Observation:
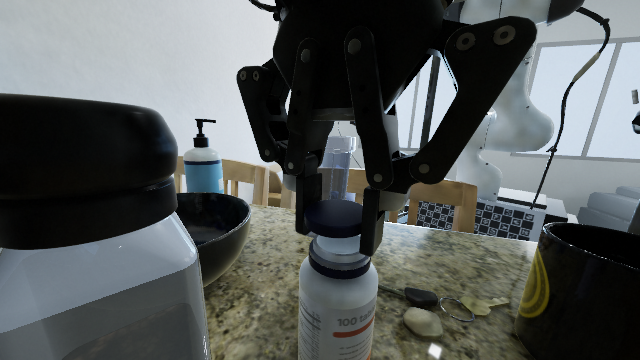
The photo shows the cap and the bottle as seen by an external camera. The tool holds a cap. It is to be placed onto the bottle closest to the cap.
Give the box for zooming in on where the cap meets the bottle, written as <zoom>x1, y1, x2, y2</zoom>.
<zoom>270, 170, 390, 290</zoom>
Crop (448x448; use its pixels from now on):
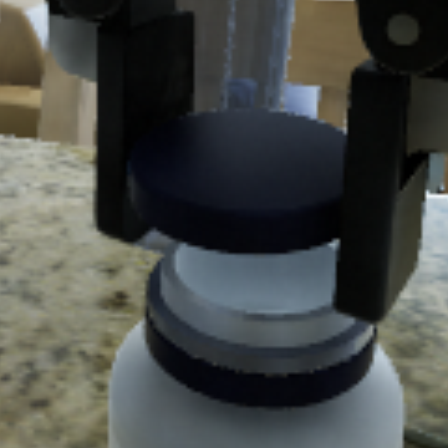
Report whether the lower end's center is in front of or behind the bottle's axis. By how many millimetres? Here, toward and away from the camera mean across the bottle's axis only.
behind, 0.1 mm
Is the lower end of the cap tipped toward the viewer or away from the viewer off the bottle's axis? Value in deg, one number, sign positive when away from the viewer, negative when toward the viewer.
4
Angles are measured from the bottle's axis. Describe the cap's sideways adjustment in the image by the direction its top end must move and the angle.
Right, 2°
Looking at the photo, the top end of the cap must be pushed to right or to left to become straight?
right
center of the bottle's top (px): [261, 263]
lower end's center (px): [249, 189]
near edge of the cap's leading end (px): [244, 256]
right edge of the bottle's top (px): [364, 272]
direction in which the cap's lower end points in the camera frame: [0.01, 0.96, 0.29]
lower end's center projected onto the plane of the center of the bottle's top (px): [245, 262]
